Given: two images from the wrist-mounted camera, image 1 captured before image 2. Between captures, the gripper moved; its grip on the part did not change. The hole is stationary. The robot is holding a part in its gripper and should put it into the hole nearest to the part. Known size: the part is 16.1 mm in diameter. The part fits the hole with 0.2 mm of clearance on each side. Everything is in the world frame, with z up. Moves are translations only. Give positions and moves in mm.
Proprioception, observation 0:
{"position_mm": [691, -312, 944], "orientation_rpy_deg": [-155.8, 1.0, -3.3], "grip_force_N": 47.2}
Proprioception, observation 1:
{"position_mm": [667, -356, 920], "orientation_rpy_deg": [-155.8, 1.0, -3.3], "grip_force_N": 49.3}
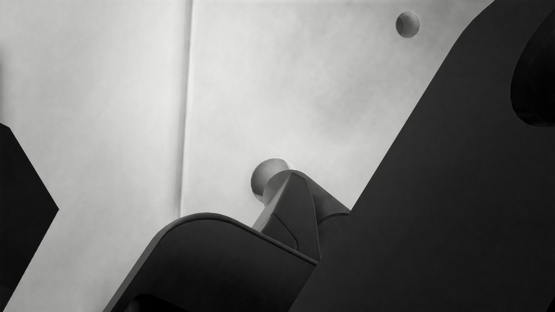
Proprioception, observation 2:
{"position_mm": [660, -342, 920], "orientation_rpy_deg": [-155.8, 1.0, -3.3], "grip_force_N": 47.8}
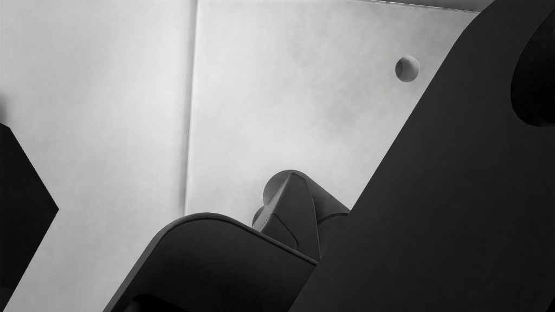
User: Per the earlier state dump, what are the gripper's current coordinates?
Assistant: [660, -342, 920]
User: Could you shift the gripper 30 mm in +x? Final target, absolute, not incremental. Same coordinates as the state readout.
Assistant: [690, -342, 920]
